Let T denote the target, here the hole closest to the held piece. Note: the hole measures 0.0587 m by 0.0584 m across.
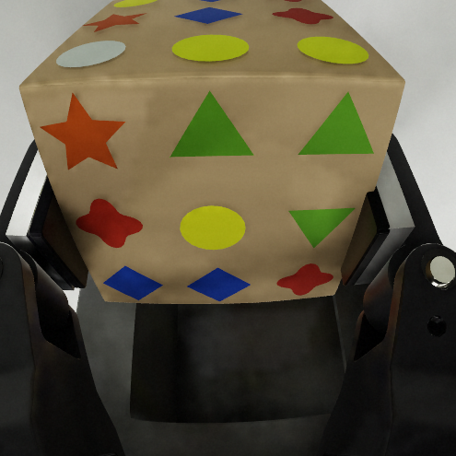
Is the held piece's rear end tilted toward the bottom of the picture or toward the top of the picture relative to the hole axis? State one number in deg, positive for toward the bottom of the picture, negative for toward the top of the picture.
-10

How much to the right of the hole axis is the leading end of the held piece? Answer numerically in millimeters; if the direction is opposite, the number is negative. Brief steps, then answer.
Leading end at (220, 219), hole at (228, 316)
Gap along the axis ≈ 13.8 mm
Pushed straight in, it lands at (233, 243)
Its miss has a component of 4.2 px to the right
Scale that way ≈ 3.37 px/mm
Offset = 4.2 / 3.37 = 1.2 mm
=> 1.2

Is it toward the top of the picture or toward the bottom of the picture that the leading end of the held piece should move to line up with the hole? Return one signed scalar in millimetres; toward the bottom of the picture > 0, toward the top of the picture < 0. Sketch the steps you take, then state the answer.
Leading end at (220, 219), hole at (228, 316)
Gap along the axis ≈ 13.8 mm
Pushed straight in, it lands at (233, 243)
Its miss has a component of 72.7 px toward the top of the picture
Scale that way ≈ 3.16 px/mm
Offset = 72.7 / 3.16 = 23.0 mm
=> 23.0

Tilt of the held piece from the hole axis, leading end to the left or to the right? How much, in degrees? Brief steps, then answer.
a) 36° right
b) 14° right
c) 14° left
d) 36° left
Leading end at (220, 219)
50 mm back along its center line: (208, 38)
If it were straight, that would be at (138, 69)
The difference has a component of 61.1 px to the right
At about 5.16 px/mm, that's 61.1 / 5.16 = 11.8 mm
Its rear end leans asin(11.8 / 50) = 14° that way, so its leading end points to the left
=> c

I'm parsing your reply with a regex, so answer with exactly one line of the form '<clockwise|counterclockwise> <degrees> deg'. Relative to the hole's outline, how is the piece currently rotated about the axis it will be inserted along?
counterclockwise 2 deg

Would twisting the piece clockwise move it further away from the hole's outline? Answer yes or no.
No

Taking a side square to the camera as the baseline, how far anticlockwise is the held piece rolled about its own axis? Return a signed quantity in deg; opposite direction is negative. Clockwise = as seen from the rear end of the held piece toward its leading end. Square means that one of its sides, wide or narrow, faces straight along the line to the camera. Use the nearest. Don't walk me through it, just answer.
-2
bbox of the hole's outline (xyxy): [129, 209, 352, 420]
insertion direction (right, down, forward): [0.25, 0.63, 0.74]
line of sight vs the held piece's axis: 43°
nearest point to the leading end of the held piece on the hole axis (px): (212, 299)
